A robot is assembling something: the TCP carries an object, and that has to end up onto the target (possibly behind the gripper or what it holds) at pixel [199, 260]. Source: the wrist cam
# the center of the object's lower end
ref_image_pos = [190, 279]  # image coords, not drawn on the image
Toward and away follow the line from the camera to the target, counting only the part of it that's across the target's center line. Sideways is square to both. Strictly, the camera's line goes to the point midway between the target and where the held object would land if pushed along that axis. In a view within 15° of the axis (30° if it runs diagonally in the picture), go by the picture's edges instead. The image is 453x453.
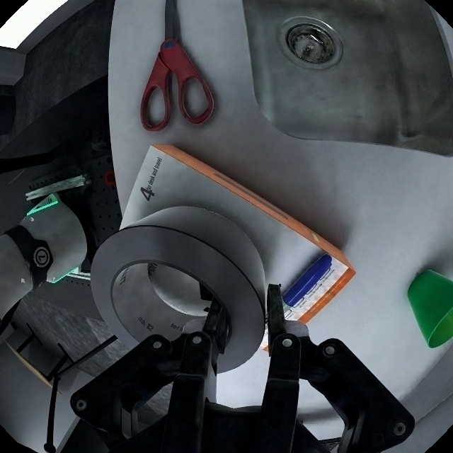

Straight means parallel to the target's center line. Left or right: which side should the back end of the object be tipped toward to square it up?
Right

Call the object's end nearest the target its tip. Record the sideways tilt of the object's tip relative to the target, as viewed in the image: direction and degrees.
Right, 2°

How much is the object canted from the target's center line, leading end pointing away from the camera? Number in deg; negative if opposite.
3

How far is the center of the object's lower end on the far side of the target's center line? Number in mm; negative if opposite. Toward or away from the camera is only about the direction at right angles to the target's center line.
12

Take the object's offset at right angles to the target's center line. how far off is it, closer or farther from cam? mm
farther, 12 mm

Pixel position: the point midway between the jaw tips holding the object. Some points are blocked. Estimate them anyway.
[248, 297]

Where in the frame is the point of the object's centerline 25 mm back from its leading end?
[179, 296]

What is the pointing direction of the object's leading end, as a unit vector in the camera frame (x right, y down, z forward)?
[0.15, -0.28, 0.95]

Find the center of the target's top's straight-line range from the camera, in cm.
16.9 cm

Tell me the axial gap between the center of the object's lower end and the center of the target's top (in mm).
12

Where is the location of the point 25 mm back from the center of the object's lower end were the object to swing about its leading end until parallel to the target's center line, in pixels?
[179, 298]

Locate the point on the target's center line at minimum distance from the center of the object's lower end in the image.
[195, 268]

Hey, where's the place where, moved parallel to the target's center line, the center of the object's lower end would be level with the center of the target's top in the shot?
[194, 271]

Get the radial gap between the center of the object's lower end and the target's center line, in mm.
12
